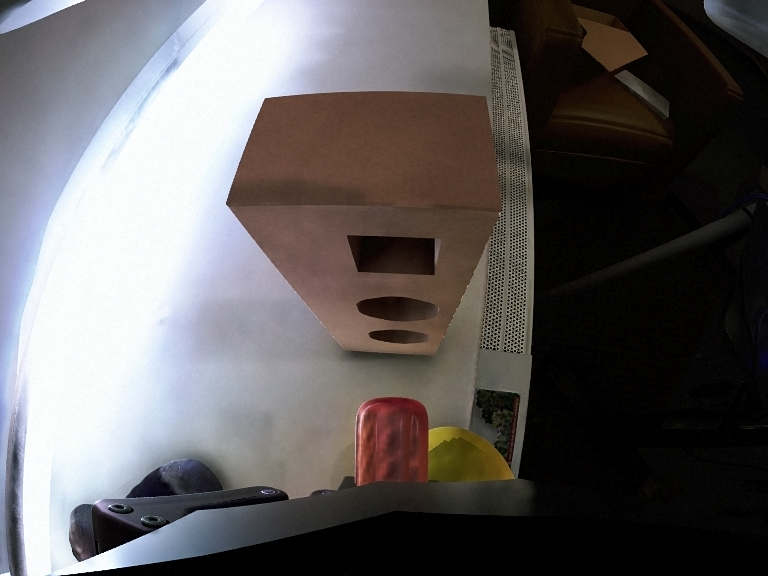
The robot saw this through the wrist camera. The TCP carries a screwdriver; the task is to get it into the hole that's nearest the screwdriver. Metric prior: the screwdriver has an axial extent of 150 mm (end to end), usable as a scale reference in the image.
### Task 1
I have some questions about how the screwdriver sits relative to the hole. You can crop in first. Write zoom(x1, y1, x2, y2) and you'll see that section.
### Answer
zoom(240, 240, 520, 520)
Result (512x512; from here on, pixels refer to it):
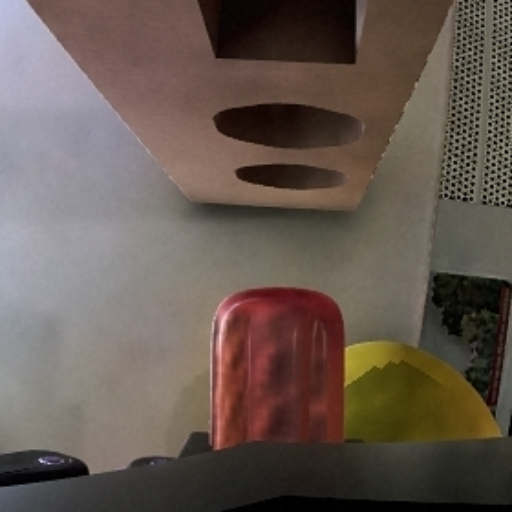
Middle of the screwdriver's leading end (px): [279, 287]
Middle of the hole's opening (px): [288, 128]
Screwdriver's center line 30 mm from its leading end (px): [278, 422]
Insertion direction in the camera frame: [0.07, -0.94, 0.34]
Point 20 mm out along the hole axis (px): [283, 218]
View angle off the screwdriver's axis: 87°
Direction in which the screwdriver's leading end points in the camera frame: [0.01, -0.94, 0.35]
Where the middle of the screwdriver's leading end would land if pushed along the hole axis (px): [288, 136]
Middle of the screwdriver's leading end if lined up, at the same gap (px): [278, 286]
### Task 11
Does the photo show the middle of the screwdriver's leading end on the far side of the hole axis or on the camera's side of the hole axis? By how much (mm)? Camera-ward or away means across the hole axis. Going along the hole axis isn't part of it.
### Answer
Far side, 6.1 mm
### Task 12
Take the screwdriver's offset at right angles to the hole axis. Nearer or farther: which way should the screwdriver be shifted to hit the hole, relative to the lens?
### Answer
Nearer
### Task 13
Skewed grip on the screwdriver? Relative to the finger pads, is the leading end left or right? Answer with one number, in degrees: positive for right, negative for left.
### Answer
-2
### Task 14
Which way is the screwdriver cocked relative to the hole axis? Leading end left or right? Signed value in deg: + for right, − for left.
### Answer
-3
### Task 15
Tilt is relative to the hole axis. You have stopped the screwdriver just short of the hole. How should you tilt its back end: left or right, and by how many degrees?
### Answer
Left, 3°
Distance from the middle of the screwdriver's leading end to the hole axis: 6.1 mm
